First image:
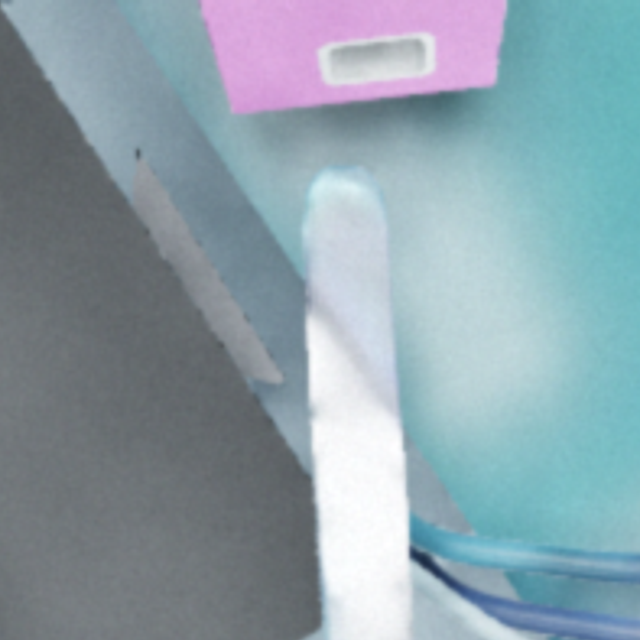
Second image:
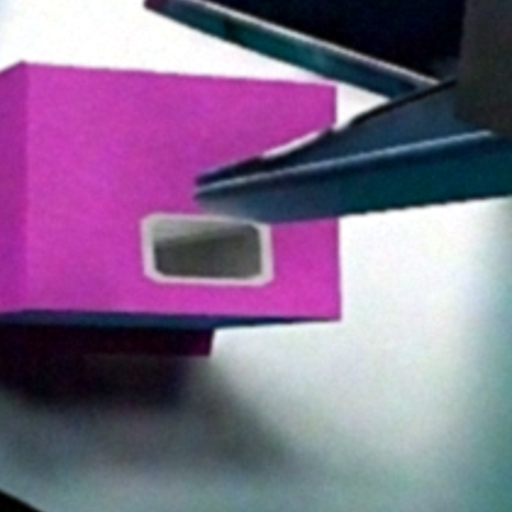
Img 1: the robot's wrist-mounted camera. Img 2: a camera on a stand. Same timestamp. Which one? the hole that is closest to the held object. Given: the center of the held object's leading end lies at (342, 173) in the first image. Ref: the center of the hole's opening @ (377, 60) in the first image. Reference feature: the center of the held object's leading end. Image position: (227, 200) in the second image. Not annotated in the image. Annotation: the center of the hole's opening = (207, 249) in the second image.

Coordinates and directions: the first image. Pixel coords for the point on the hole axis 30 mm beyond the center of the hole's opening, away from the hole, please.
(395, 316)

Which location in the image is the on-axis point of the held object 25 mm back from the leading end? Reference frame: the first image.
(355, 392)

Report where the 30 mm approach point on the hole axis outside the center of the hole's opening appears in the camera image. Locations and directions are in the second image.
(365, 224)

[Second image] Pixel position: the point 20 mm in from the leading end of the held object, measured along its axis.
(336, 174)

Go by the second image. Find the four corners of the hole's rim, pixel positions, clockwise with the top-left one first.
(152, 218), (261, 223), (262, 280), (152, 275)

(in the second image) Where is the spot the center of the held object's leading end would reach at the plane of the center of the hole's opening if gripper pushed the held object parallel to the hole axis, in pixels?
(159, 214)

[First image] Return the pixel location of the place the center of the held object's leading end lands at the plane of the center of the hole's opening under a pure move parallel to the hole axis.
(333, 43)

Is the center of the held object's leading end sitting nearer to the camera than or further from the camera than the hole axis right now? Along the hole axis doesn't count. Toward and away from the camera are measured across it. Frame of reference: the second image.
Nearer

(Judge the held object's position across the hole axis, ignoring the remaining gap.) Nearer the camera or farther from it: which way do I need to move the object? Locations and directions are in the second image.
Farther from it.

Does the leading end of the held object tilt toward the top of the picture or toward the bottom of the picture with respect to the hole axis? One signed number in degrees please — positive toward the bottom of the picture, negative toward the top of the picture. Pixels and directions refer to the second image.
1

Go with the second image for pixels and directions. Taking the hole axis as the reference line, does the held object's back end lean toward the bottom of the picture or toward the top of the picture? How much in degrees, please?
1° up

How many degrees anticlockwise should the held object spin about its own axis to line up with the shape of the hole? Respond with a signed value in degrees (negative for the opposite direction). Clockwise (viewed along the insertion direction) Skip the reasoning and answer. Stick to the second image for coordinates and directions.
10

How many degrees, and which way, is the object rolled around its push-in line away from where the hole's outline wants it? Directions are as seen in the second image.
10° clockwise.

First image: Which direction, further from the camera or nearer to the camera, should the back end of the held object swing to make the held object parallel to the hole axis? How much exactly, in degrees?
1° further
